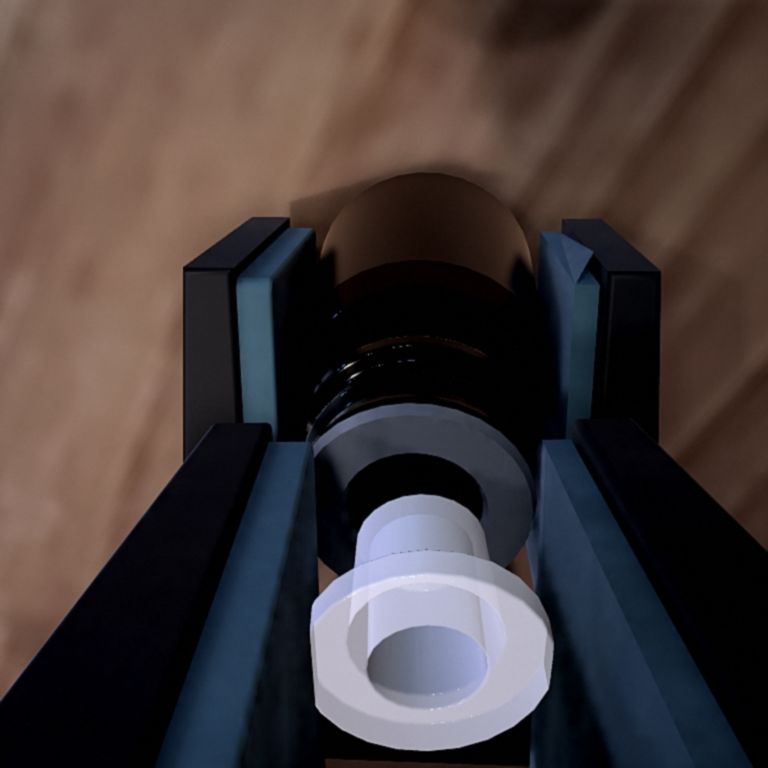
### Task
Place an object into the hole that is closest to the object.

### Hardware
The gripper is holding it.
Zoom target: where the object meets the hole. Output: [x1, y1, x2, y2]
[240, 390, 560, 710]
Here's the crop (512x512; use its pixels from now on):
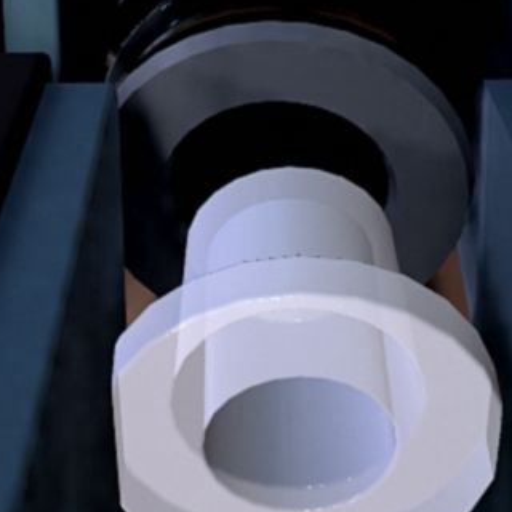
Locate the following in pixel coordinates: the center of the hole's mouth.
[278, 196]
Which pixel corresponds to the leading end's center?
[289, 246]
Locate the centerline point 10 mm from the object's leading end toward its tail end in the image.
[297, 403]
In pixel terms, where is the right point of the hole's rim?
[391, 202]
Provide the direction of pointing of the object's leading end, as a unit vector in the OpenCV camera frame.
[0.00, -0.52, 0.85]
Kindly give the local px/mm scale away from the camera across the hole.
16.0
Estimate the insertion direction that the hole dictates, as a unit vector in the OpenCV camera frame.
[0.06, -0.52, 0.85]
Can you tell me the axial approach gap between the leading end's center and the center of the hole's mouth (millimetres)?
1.7 mm
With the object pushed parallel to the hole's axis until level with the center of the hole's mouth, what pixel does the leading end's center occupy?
[290, 223]
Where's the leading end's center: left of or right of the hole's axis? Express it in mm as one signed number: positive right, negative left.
+0.6
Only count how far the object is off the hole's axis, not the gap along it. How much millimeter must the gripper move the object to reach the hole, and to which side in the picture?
0.6 mm to the left
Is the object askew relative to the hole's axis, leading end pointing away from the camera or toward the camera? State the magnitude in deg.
0°
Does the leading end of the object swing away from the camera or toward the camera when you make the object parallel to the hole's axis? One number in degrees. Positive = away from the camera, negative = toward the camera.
0
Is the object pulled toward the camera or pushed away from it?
pushed
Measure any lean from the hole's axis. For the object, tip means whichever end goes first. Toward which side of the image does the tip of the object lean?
Left
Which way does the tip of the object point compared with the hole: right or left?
Left
